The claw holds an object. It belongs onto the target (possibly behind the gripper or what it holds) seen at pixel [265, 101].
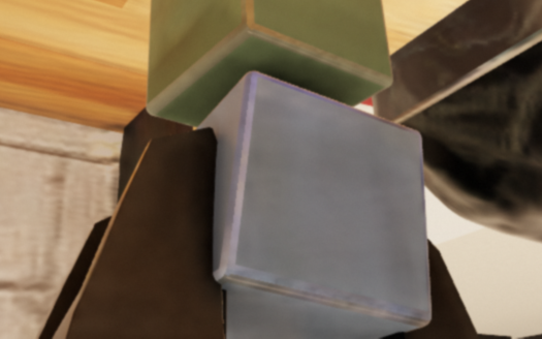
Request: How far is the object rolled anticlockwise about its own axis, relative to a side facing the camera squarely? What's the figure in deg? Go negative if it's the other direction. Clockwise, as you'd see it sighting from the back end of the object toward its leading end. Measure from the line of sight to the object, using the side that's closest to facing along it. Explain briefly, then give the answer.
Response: Across its leading end, its midline runs from (202, 116) to (363, 169)
Square to the camera, that would run from (194, 142) to (382, 146)
So it's rolled about 31° clockwise
Answer: -31
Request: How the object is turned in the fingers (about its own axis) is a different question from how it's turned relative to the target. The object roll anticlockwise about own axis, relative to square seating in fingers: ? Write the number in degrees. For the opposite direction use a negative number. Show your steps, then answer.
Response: Across its leading end, its midline runs from (202, 116) to (363, 169)
Square in the fingers, that would run from (203, 115) to (362, 170)
So it's rolled about 1° anticlockwise
Answer: 1
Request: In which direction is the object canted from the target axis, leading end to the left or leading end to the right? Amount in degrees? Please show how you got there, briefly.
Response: Leading end at (287, 144)
20 mm back along its center line: (285, 267)
If it were straight, that would be at (296, 272)
The difference has a component of 10.8 px to the left
At about 7.14 px/mm, that's 10.8 / 7.14 = 1.5 mm
Its back end leans asin(1.5 / 20) = 4° that way, so its leading end points to the right
Answer: Right, 4 degrees
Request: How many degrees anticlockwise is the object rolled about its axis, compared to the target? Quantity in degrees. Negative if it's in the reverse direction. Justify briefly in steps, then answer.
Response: Across its leading end, its midline runs from (202, 116) to (363, 169)
Matched to the target, that would run from (209, 109) to (354, 174)
So it's rolled about 9° anticlockwise
Answer: 9
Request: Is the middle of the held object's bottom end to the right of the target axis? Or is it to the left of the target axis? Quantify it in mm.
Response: Right, 2.9 mm
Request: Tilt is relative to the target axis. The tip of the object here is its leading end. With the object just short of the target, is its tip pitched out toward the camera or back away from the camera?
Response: Back away from the camera
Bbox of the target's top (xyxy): [141, 26, 397, 153]
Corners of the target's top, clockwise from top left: (141, 114), (249, 26), (397, 87), (277, 153)
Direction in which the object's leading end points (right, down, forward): [0.06, -0.84, 0.53]
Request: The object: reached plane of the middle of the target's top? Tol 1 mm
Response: No
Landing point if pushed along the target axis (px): (284, 99)
